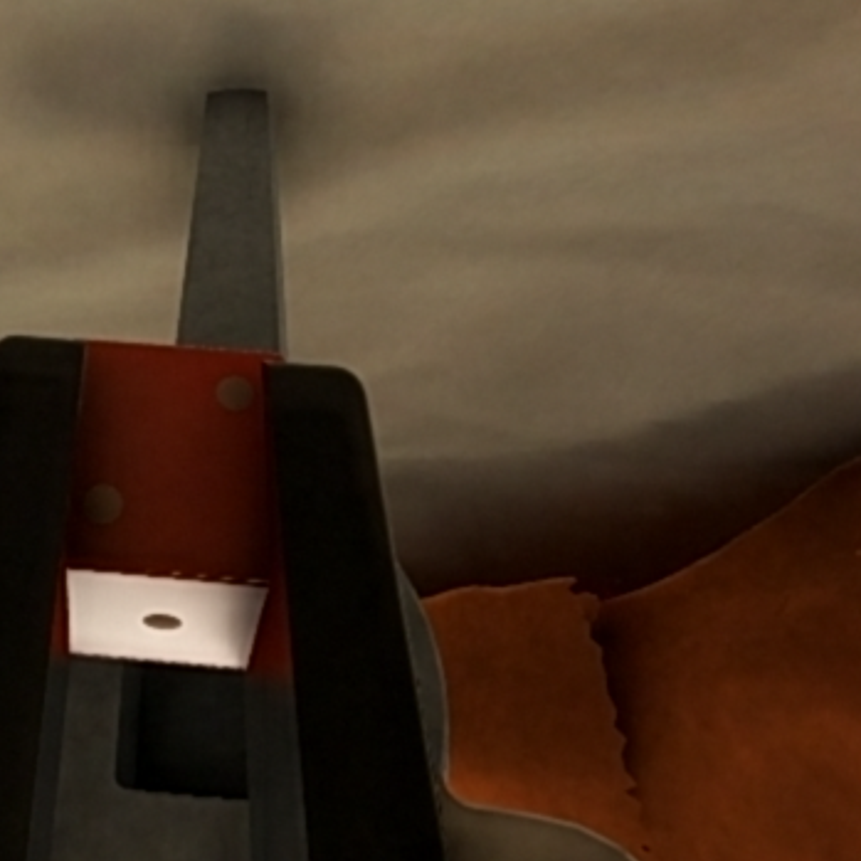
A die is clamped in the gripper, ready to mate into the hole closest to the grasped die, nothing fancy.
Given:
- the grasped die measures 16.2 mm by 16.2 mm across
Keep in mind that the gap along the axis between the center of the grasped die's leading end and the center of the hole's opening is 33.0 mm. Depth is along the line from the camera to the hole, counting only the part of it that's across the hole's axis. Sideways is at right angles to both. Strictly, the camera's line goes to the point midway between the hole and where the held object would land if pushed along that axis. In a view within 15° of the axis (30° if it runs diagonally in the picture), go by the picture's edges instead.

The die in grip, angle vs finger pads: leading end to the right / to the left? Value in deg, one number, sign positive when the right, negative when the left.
+1

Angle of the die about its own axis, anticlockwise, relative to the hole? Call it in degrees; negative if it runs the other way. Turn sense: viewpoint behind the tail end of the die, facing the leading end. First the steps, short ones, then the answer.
Across its leading end, its midline runs from [58, 542] to [271, 560]
Matched to the hole, that would run from [59, 539] to [271, 563]
So it's rolled about 2° anticlockwise
Answer: +2

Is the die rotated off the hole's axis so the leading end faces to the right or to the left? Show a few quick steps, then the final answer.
Leading end at [164, 551]
10 mm back along its center line: [168, 489]
If it were straight, that would be at [141, 497]
The difference has a component of 28.0 px to the right
At about 14.5 px/mm, that's 28.0 / 14.5 = 1.9 mm
Its tail end leans asin(1.9 / 10) = 11° that way, so its leading end points to the left
Answer: left
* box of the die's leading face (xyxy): [46, 442, 273, 678]
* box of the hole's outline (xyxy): [112, 580, 311, 805]
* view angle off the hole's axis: 17°
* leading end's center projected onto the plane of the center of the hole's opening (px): [220, 683]
